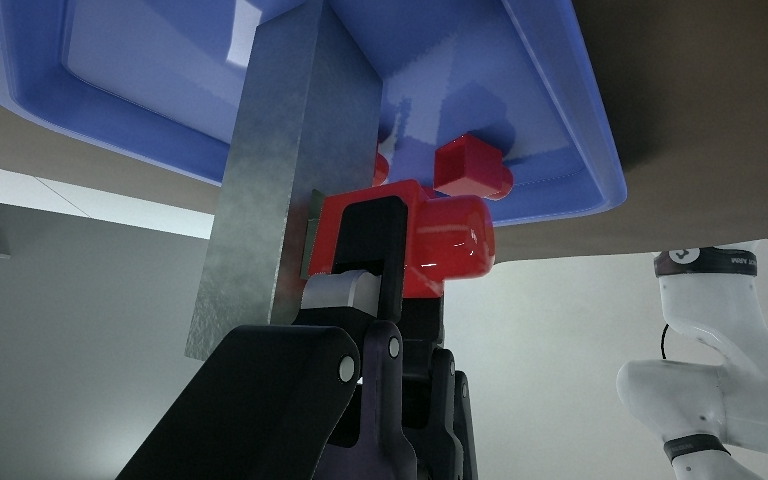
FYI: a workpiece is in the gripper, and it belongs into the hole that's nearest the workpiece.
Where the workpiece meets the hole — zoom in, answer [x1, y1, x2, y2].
[170, 130, 510, 470]
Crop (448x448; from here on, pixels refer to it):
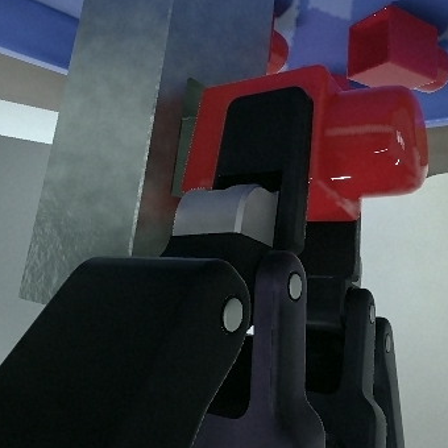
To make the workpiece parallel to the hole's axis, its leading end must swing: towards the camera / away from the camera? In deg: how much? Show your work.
Leading end at (225, 158)
50 mm back along its center line: (392, 140)
If it were straight, that would be at (393, 155)
The difference has a component of 0.8 px towards the camera
At about 0.94 px/mm, that's 0.8 / 0.94 = 0.9 mm
Its back end leans asin(0.9 / 50) = 1° that way, so its leading end points away from the camera
=> 1 degree towards
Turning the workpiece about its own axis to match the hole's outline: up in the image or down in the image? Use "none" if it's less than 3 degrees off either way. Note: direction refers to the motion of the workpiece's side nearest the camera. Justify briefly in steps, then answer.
Across its leading end, its midline runs from (216, 209) to (234, 112)
Matched to the hole, that would run from (222, 210) to (229, 108)
So it's rolled about 10° up in the image
=> down
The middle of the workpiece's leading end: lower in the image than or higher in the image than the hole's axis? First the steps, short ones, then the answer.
Leading end at (225, 158), hole at (215, 147)
Gap along the axis ≈ 3.5 mm
Pushed straight in, it lands at (216, 158)
Its miss has a component of 10.4 px down in the image
Scale that way ≈ 3.28 px/mm
Offset = 10.4 / 3.28 = 3.2 mm
=> lower
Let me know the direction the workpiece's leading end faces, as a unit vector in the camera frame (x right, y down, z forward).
[-0.87, 0.10, 0.48]
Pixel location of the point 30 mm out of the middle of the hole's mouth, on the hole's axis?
(305, 145)
